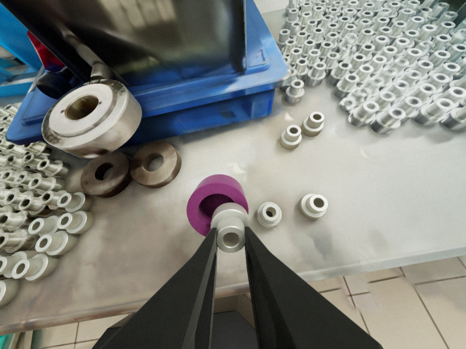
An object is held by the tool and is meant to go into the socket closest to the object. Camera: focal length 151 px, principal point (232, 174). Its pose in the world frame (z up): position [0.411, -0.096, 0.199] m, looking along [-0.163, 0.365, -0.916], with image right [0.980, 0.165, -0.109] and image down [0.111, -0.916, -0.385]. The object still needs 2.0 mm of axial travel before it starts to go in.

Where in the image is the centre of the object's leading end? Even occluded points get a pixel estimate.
(230, 219)
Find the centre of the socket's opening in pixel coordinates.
(217, 212)
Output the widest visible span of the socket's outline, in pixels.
40 px
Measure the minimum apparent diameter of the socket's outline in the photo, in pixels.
36 px
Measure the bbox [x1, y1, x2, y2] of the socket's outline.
[197, 193, 237, 229]
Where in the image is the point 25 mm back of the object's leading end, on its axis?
(231, 239)
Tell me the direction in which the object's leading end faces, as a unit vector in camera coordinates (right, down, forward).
[-0.04, -0.22, 0.97]
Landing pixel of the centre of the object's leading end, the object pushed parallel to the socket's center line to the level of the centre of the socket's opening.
(230, 218)
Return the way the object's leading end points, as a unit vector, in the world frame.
[-0.22, 0.55, -0.80]
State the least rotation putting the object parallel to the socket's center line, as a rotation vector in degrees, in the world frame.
[0, 0, 0]
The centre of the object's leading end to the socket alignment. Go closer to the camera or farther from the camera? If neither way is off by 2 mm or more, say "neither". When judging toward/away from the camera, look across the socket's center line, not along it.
closer
